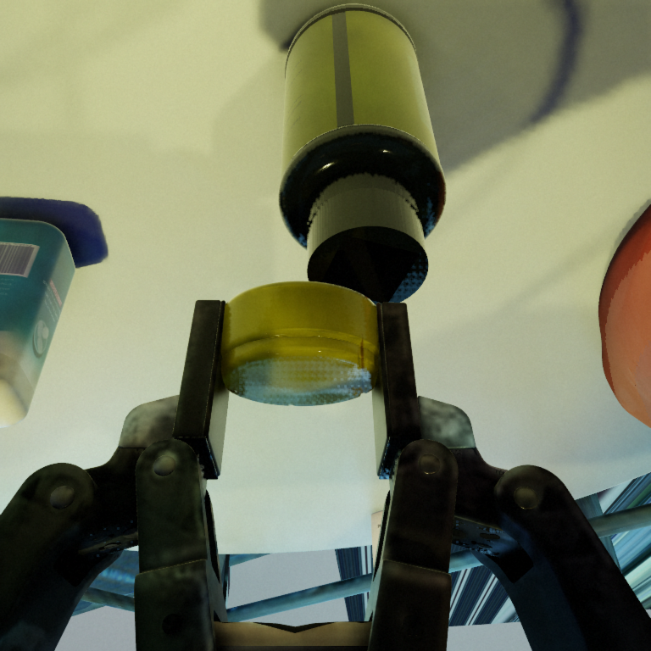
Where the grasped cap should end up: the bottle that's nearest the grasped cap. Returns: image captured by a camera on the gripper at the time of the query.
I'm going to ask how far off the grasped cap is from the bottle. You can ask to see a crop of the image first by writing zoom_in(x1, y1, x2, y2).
zoom_in(120, 140, 520, 540)
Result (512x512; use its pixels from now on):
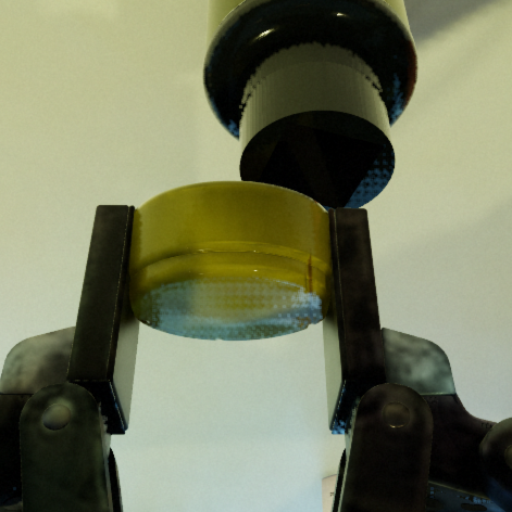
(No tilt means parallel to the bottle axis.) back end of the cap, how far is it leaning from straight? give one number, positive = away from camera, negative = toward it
+13°
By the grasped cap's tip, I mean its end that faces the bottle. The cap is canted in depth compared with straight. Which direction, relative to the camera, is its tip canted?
Toward the camera
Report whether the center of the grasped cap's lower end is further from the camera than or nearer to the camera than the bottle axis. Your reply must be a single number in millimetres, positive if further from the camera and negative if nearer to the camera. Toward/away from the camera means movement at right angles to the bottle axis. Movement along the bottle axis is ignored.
0.6
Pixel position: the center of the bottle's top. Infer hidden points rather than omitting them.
(316, 168)
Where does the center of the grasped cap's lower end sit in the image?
(231, 229)
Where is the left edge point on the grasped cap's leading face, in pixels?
(131, 232)
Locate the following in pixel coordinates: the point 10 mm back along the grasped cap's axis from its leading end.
(231, 276)
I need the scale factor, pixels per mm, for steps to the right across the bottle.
4.8
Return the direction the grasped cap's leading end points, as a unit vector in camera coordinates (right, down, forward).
[-0.01, -0.91, 0.42]
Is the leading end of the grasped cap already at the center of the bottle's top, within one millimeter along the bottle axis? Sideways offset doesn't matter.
No
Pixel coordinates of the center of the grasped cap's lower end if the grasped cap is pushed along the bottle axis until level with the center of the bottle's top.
(232, 173)
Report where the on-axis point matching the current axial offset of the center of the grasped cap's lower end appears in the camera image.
(321, 224)
